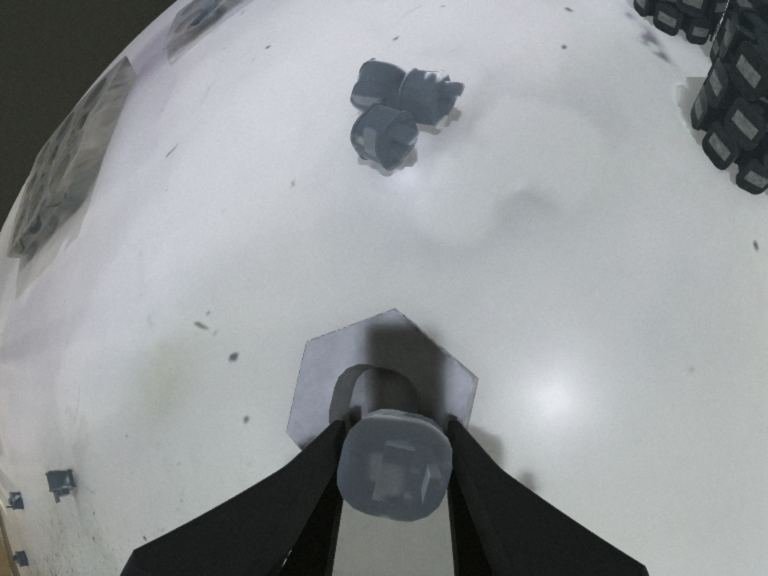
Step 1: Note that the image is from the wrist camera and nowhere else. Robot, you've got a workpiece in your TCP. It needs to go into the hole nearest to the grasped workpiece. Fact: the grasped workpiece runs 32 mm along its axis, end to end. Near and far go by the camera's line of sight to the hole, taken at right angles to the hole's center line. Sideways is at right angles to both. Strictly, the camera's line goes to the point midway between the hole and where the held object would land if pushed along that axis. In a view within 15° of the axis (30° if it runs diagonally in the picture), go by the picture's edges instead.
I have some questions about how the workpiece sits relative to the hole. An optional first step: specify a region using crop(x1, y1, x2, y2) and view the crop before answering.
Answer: crop(290, 276, 590, 576)
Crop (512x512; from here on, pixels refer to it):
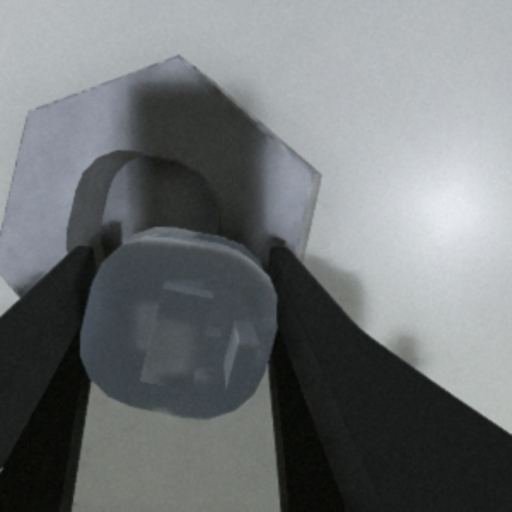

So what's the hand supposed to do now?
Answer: Swing the workpiece's tail end 6° up in the image and 12° away from the camera, pivoting on its leading end. Move the workpiece 1.84 cm up in the image and 0.49 cm away from the camera. Then push it straight in.
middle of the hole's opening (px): (139,229)
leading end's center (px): (182,307)
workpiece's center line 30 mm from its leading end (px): (175,349)
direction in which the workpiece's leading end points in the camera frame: [0.07, 0.25, 0.96]
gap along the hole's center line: 0.83 cm
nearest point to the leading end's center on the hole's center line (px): (125,231)
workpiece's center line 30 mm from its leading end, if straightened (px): (128,343)
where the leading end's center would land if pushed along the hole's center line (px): (193,299)
